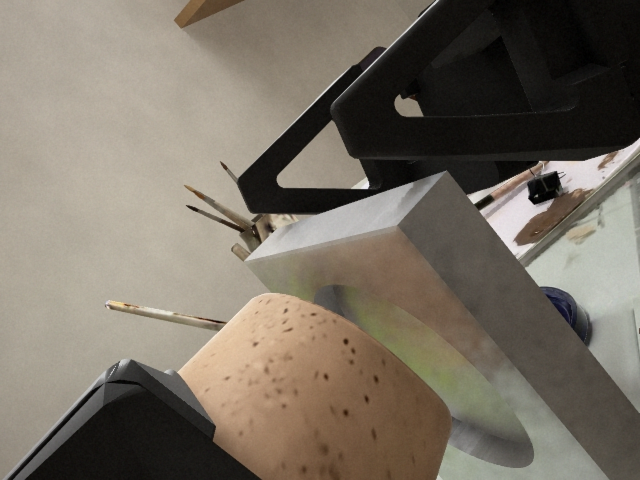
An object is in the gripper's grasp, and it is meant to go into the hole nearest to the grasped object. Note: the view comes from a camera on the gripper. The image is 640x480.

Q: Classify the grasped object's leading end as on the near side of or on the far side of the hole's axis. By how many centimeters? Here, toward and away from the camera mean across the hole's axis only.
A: 0.28 cm to the far side
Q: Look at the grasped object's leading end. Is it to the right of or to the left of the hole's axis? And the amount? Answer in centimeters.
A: 1.96 cm left
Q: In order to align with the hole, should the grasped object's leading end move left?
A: No
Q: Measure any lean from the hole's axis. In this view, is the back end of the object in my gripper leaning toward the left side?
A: No
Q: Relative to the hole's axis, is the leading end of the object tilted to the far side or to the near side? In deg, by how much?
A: 1° to the far side
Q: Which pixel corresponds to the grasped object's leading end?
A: [347, 362]
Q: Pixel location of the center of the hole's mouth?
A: [412, 377]
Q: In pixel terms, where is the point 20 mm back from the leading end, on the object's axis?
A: [315, 413]
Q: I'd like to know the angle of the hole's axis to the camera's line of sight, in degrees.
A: 72
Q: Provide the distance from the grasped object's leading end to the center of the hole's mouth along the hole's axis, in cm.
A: 0.98
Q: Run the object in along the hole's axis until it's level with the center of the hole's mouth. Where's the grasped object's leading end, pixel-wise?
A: [365, 340]
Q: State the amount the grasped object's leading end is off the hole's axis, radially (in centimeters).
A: 1.98
